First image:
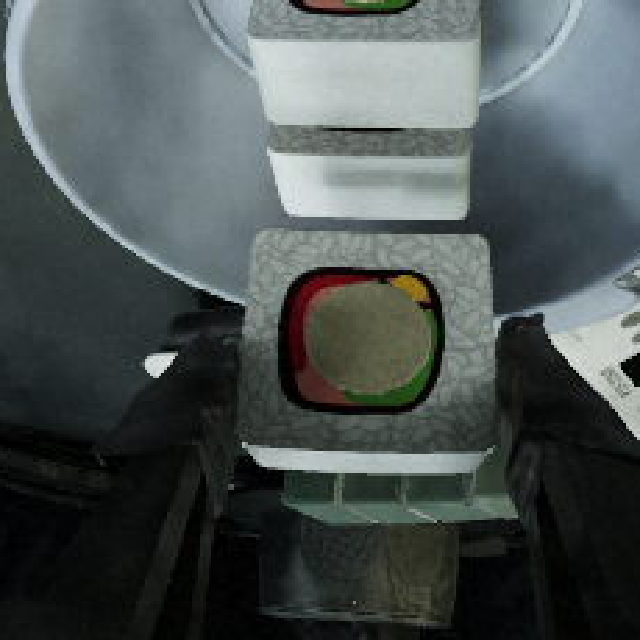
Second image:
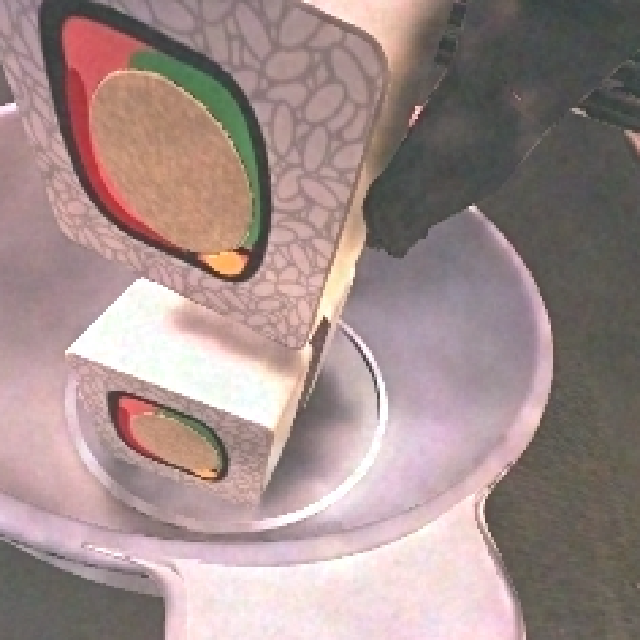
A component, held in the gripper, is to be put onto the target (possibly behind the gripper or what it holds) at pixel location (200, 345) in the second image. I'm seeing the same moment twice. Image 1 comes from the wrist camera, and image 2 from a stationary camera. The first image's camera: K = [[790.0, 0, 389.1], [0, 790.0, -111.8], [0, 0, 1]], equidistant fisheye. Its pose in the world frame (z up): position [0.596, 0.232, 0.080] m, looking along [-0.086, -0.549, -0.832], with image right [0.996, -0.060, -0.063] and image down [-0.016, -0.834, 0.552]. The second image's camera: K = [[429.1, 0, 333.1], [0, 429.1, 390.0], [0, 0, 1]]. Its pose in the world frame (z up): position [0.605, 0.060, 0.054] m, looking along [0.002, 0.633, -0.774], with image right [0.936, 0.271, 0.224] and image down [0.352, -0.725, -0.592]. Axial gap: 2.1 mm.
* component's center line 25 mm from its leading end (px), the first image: (367, 281)
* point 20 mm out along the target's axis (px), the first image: (363, 281)
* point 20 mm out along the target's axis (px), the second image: (198, 249)
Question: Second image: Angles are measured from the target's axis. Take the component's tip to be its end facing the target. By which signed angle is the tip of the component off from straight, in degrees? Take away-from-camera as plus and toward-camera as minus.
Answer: +6.2°
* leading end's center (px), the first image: (371, 149)
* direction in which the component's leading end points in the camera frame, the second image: [-0.24, 0.50, 0.83]
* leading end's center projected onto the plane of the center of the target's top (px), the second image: (243, 295)
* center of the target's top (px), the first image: (372, 190)
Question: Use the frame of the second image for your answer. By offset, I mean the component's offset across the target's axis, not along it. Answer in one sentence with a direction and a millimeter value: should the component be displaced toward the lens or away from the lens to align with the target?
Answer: It should be displaced 13.9 mm toward the lens.
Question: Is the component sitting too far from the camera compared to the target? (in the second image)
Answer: Yes
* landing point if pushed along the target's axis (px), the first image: (372, 139)
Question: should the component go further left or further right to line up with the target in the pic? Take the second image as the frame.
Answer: further left
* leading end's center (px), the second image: (243, 287)
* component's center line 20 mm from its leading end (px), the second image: (251, 199)
